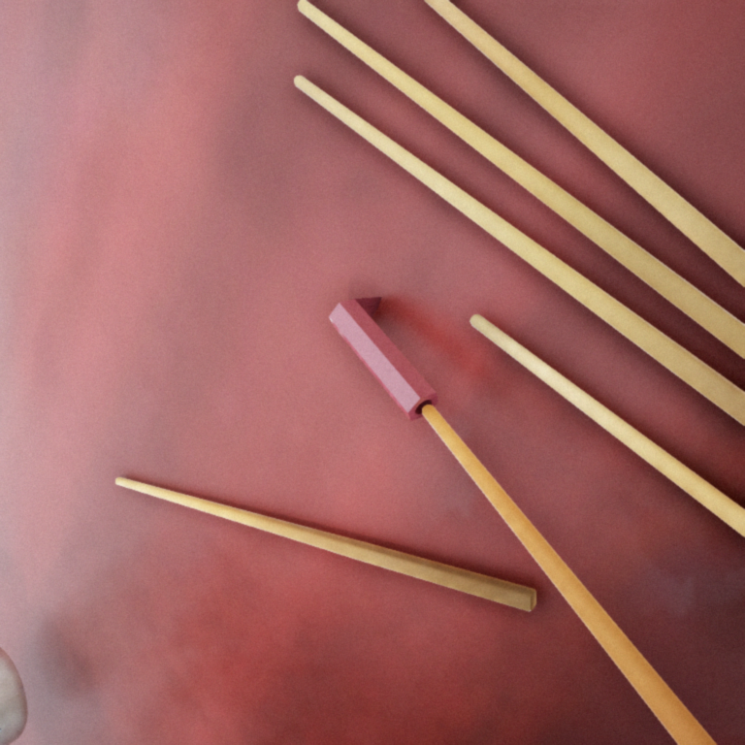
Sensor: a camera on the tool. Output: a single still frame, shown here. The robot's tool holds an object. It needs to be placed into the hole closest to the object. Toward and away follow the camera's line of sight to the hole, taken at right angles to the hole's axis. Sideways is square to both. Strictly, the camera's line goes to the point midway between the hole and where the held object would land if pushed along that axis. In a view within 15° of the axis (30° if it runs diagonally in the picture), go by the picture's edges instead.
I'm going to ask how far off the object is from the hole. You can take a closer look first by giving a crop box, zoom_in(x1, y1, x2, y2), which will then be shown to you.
zoom_in(380, 380, 480, 480)
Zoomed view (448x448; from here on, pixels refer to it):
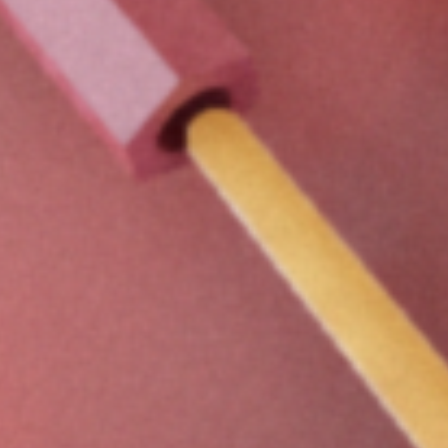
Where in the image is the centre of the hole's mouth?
[194, 119]
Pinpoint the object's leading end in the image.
[205, 125]
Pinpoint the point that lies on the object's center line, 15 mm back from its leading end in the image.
[322, 269]
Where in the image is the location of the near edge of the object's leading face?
[194, 111]
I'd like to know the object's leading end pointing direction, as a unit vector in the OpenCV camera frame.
[-0.45, -0.60, 0.66]
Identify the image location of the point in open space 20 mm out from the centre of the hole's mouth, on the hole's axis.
[371, 330]
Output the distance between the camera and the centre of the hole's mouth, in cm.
19.3 cm
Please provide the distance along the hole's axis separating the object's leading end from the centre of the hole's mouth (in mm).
0.7 mm
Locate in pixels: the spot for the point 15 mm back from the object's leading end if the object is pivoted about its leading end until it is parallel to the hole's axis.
[337, 280]
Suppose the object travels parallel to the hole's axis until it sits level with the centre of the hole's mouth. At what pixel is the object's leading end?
[200, 118]
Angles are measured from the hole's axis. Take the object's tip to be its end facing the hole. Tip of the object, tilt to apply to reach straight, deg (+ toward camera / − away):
10.6°
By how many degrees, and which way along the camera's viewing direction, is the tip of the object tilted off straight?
10.6° away from the camera
